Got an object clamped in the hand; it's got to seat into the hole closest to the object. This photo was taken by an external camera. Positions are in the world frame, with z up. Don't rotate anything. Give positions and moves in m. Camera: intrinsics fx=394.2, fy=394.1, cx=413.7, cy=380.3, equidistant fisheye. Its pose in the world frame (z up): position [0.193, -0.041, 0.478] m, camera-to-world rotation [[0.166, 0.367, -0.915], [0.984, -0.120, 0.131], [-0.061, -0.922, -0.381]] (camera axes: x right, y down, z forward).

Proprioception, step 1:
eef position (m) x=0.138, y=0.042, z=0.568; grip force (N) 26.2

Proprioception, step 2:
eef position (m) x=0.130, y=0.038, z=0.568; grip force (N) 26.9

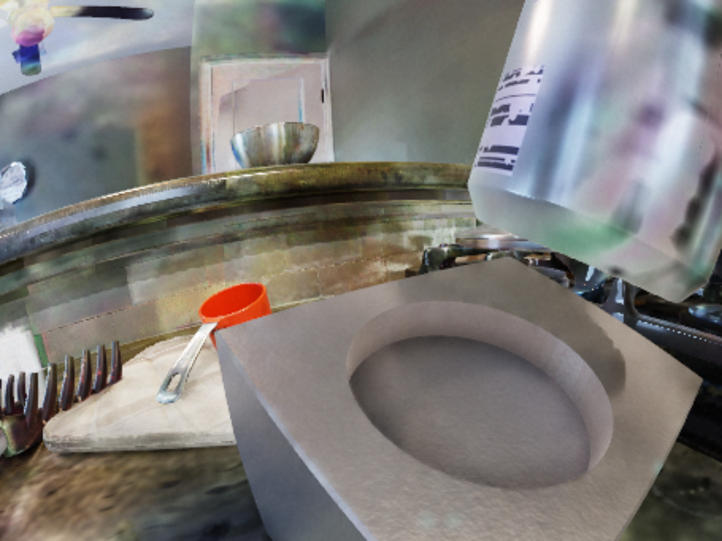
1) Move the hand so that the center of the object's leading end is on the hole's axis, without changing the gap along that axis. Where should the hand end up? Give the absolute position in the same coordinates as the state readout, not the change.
x=0.143, y=0.018, z=0.567
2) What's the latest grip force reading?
26.9 N
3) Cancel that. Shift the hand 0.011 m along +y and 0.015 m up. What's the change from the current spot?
x=0.000, y=0.011, z=0.015
